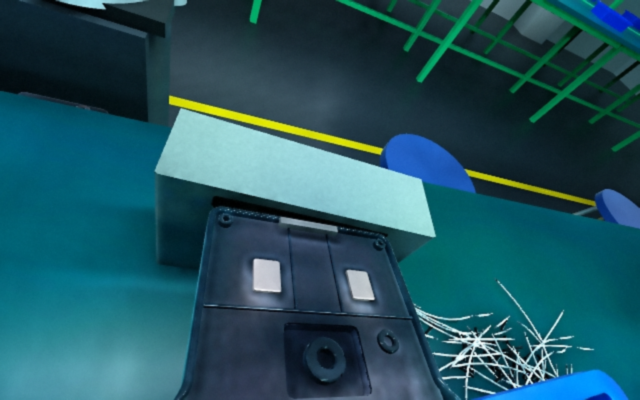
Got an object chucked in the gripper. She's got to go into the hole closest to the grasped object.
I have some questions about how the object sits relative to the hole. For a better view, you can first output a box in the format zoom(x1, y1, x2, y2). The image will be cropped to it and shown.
zoom(120, 30, 490, 400)
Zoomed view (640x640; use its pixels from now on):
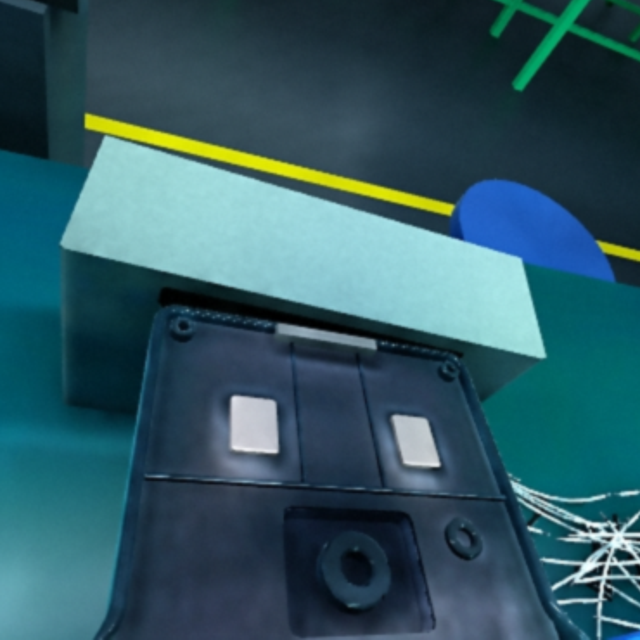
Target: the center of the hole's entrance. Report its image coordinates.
(316, 339)
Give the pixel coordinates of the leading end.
(315, 349)
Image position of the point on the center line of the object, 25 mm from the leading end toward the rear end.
(326, 430)
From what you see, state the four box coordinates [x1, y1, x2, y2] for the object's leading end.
[163, 304, 451, 385]
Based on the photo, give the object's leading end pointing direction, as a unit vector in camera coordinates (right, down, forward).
[-0.14, -0.68, 0.72]
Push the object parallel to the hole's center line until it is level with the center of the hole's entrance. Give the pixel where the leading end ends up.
(316, 336)
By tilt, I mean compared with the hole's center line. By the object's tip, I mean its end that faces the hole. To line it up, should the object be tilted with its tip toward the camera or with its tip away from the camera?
Tilt it 10.3° with its tip toward the camera.
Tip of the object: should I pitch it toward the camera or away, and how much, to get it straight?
Toward, 10.3°
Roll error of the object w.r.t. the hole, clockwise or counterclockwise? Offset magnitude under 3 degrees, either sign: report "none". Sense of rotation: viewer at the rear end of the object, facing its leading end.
none
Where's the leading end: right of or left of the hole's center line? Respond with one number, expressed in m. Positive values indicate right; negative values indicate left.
0.000
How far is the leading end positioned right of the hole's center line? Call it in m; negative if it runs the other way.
0.000
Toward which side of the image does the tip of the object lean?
Left
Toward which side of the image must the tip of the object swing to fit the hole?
Right
